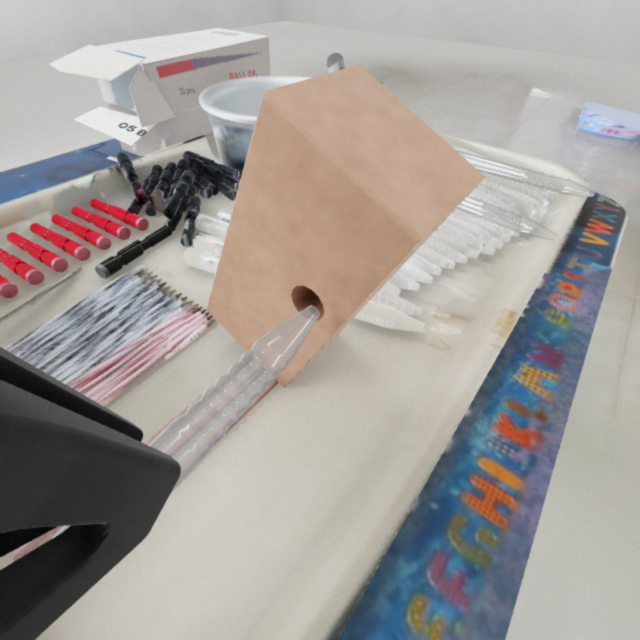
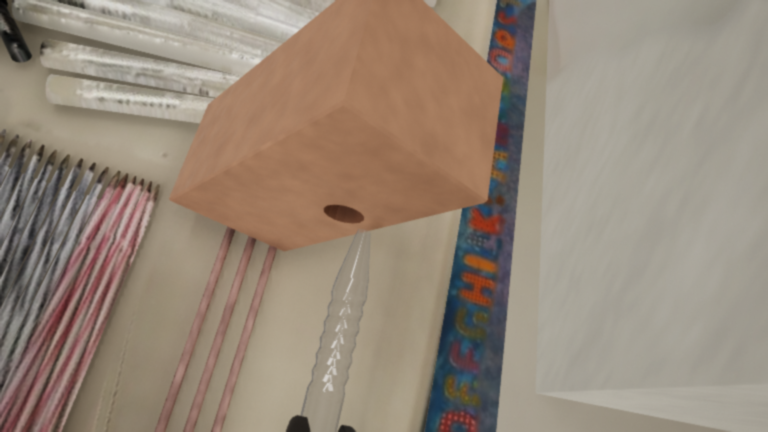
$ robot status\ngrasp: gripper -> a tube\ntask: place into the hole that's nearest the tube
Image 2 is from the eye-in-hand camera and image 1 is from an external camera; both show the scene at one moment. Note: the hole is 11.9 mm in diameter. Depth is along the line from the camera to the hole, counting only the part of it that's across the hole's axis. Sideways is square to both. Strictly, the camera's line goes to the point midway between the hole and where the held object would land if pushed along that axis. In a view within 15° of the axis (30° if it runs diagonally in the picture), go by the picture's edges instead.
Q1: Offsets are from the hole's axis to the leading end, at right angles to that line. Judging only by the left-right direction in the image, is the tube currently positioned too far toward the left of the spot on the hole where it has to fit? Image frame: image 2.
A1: No
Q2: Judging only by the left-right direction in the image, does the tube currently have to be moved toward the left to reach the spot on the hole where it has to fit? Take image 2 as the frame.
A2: Yes
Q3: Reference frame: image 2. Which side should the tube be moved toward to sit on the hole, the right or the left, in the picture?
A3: left
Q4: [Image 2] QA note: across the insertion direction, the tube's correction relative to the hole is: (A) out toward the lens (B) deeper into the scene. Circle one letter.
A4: B
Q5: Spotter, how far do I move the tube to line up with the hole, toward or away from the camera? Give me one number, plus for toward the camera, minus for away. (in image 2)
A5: -3.2 mm
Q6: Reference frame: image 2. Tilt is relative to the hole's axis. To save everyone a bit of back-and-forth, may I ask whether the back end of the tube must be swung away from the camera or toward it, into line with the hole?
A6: Toward
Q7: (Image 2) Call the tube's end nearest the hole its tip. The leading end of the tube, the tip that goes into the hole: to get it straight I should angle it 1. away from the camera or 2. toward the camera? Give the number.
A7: 1
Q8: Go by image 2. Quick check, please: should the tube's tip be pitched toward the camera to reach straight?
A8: No
